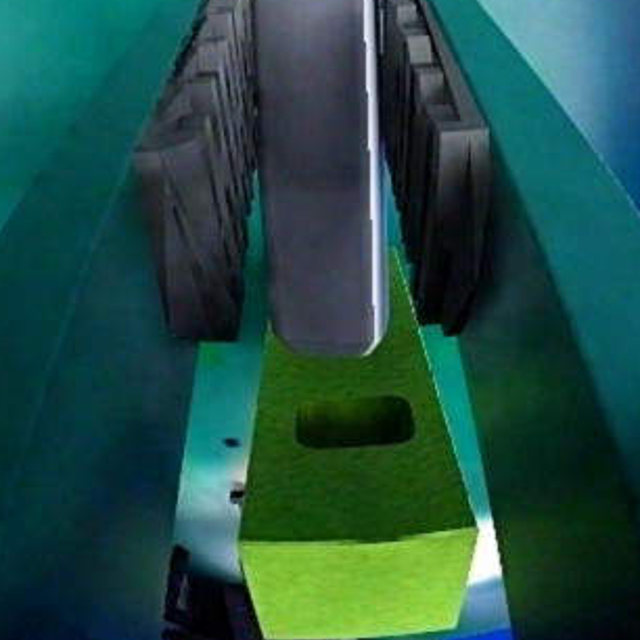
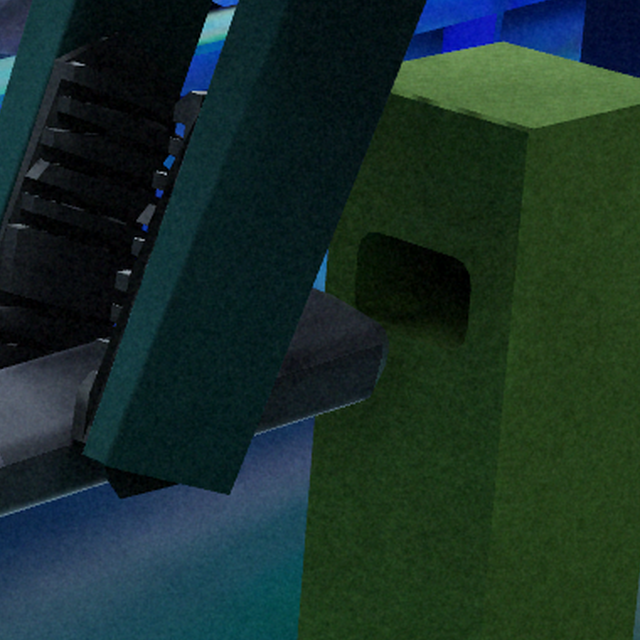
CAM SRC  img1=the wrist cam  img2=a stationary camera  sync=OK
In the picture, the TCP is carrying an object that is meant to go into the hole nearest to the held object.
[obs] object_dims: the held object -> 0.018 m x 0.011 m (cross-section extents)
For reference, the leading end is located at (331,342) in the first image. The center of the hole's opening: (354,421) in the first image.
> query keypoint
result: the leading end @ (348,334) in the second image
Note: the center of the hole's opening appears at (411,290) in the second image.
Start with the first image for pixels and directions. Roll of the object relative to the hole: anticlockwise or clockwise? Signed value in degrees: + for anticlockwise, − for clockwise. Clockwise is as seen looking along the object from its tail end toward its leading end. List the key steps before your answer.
Across its leading end, its midline runs from (285,339) to (379,344)
Matched to the hole, that would run from (283,344) to (379,339)
So it's rolled about 11° clockwise
Final answer: -11
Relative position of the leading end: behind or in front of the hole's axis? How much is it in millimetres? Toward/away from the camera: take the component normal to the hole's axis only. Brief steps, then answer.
The first image: leading end at (331,342), hole at (354,421)
The second image: leading end at (348,334), hole at (411,290)
Let g be the gap along the axis, d the offset away from the first image's camera, and s the offset to the right in the first image
s ≈ -3.3 mm
In the first image it looks 13.4 mm out along the axis: 0.73 g + 0.69 d + 0.02 s = 13.4
In the second image it looks 3.4 mm across the axis (down is positive): 0.89 d - 0.46 s = 3.4
Solving: g = 16.4 mm, d = 2.1 mm
Final answer: 2.1 mm behind
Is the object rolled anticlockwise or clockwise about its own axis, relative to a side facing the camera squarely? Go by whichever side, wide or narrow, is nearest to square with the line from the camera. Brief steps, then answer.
Across its leading end, its midline runs from (285,339) to (379,344)
Square to the camera, that would run from (283,344) to (379,339)
So it's rolled about 12° clockwise
Final answer: clockwise
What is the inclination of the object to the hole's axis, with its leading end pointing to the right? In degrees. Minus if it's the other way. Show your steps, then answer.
Leading end at (331,342)
50 mm back along its center line: (315,32)
If it were straight, that would be at (317,32)
The difference has a component of 1.7 px to the left
At about 7.19 px/mm, that's 1.7 / 7.19 = 0.2 mm
Its tail end leans asin(0.2 / 50) = 0° that way
Final answer: 0
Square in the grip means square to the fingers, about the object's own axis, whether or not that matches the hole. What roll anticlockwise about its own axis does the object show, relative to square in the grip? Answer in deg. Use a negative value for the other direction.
-10
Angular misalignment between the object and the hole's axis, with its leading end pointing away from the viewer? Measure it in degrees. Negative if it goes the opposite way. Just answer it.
-1
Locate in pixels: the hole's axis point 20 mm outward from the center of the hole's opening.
(352,331)
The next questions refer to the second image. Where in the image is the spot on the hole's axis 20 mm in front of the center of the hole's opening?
(313,317)
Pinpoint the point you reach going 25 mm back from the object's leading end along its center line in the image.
(218,374)
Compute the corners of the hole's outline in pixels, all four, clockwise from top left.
(359,226), (473,263), (465,356), (352,317)
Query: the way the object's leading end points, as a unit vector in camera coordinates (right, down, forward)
[0.69, -0.17, 0.70]
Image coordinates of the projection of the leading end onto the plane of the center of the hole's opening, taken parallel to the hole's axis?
(428,312)
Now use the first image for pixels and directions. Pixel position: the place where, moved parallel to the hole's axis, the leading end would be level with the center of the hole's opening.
(335,414)
